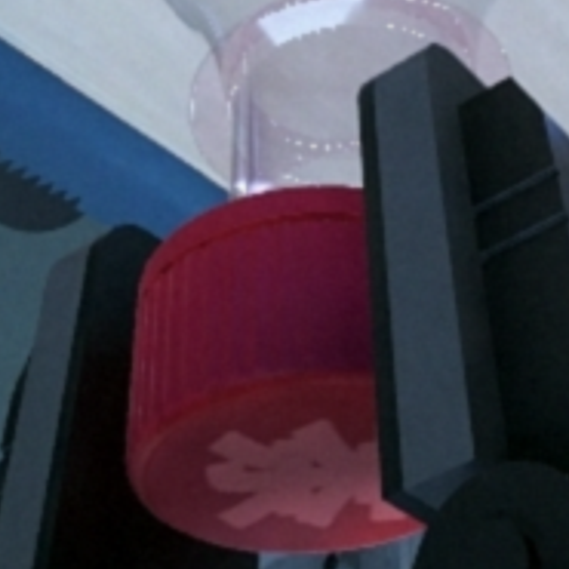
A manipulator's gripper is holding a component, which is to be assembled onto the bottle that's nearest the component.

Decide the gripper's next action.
Shift the component 4.8 mm right and 2.9 mm to the far side. Then slide it straight on.
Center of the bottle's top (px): (365, 230)
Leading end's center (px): (315, 293)
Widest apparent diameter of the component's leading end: 347 px
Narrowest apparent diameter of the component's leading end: 201 px
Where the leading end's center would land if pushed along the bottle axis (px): (311, 215)
